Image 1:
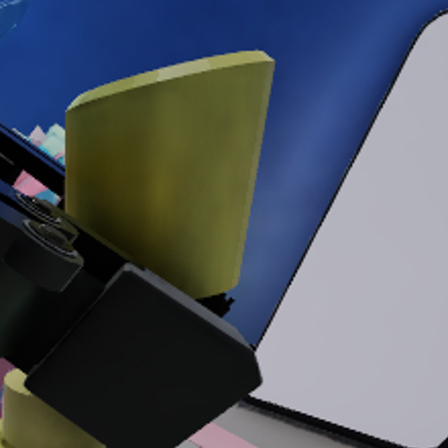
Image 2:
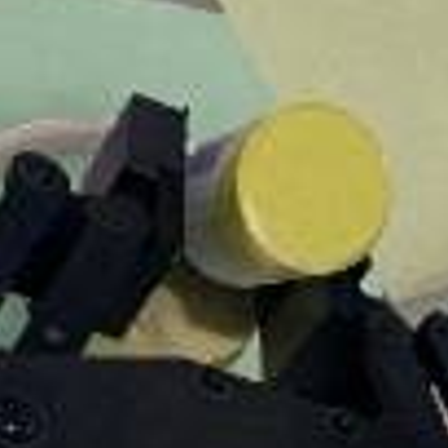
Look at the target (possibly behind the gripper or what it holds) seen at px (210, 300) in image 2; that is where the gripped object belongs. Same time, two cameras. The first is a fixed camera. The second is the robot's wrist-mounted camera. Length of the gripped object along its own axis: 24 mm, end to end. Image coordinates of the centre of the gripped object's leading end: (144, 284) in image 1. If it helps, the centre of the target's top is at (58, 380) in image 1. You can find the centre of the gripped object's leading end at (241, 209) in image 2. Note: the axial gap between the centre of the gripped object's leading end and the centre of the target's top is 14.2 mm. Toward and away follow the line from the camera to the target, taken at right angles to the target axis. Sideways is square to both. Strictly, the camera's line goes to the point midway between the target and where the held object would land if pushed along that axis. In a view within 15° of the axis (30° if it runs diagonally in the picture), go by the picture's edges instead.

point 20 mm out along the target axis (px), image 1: (71, 244)
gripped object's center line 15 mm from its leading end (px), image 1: (154, 164)
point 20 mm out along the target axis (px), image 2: (260, 276)
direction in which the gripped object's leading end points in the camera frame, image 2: [-0.42, 0.11, 0.90]
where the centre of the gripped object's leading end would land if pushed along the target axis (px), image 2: (207, 230)
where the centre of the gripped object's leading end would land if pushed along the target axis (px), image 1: (128, 380)

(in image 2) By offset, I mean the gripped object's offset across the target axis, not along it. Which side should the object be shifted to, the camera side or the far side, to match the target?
The camera side, 4.8 mm.

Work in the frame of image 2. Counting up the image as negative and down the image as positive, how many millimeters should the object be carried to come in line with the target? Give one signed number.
+8.9 mm

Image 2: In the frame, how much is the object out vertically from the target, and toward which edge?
8.9 mm, toward the top edge

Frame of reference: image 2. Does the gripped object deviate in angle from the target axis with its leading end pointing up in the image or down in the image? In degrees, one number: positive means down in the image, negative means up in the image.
-6
